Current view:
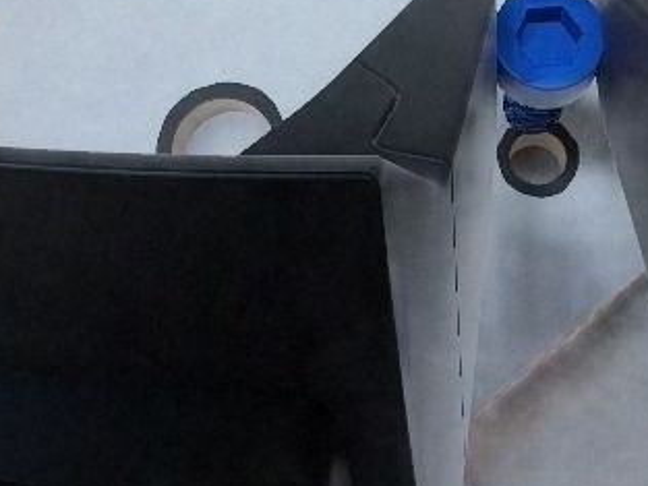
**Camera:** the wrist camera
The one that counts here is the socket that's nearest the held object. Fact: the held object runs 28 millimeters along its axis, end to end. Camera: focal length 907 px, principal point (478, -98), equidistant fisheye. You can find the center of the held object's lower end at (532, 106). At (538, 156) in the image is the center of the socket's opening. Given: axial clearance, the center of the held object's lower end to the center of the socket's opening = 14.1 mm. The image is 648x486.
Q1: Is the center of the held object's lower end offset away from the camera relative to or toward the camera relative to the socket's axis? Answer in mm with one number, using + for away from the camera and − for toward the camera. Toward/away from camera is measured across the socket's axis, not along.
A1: 3.1

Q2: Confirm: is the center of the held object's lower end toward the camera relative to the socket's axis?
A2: no
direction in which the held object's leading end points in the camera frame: [0.00, 0.49, 0.87]
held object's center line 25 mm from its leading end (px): (544, 44)
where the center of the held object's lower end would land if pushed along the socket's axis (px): (525, 133)
